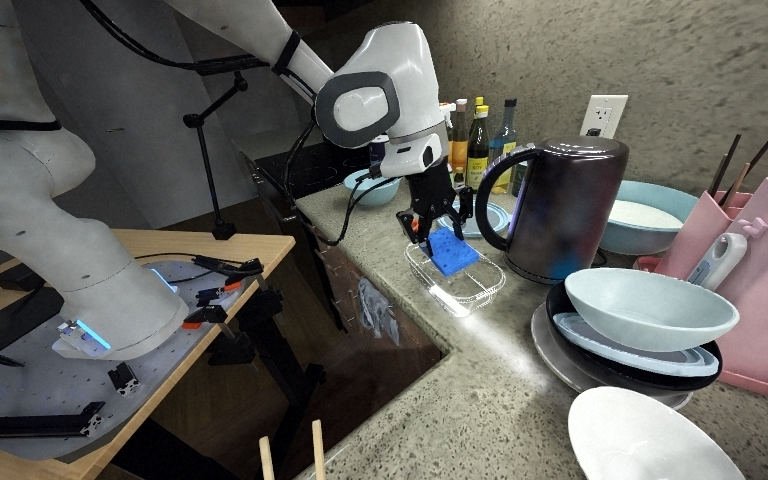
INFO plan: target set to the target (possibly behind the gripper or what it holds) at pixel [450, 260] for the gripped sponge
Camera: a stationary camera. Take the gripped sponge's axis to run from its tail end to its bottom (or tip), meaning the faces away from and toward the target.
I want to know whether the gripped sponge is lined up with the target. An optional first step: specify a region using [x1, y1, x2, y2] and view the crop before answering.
[360, 190, 530, 360]
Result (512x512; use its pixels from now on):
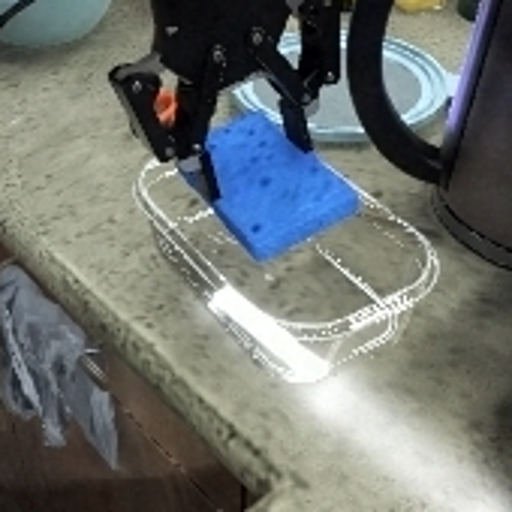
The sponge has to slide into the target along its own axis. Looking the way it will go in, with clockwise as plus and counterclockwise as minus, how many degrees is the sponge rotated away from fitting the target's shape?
+5°
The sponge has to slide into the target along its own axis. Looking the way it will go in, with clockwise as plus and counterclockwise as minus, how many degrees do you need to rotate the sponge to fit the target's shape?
-5°
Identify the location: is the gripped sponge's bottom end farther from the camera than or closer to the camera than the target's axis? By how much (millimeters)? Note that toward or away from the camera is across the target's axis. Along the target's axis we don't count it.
Hard to tell from this view: somewhere between 2 mm farther and 15 mm farther. A closer look or another angle would help.
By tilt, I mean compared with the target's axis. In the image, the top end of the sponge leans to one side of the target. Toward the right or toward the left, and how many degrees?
Toward the left, 11°
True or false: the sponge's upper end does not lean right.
true
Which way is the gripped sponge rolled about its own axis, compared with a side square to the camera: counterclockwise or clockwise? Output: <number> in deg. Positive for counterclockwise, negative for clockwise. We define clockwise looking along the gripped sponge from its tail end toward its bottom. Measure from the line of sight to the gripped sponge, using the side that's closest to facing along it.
23
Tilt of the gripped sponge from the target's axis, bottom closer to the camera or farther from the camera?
Farther
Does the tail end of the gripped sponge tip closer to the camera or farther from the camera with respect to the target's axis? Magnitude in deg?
Closer, 6°
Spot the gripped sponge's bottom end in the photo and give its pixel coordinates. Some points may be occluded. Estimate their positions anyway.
(260, 187)
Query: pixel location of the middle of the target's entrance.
(271, 212)
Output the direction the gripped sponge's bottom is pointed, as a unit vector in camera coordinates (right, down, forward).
[0.30, 0.76, 0.58]
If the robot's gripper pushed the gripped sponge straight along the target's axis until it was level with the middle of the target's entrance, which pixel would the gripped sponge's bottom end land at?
(260, 199)
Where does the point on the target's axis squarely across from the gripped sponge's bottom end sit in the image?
(272, 200)
